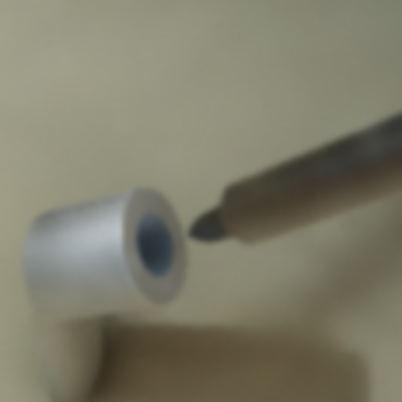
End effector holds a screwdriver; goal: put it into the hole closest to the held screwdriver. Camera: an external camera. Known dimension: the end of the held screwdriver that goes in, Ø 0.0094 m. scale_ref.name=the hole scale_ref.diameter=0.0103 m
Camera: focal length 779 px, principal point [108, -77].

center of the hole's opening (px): [155, 244]
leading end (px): [189, 234]
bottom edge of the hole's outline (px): [161, 277]
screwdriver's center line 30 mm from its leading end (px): [340, 176]
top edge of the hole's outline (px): [149, 212]
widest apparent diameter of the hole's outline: 66 px
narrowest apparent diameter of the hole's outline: 35 px
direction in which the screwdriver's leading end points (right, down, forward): [-0.64, 0.50, 0.58]
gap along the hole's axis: 0.008 m
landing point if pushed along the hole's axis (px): [149, 242]
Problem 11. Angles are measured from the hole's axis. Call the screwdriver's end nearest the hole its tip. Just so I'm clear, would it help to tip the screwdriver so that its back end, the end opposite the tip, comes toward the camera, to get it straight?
No
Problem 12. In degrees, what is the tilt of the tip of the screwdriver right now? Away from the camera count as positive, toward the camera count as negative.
+9°
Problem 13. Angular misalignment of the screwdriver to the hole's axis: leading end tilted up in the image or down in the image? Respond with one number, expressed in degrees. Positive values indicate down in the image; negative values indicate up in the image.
6
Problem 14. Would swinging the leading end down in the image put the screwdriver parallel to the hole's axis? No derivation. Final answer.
no
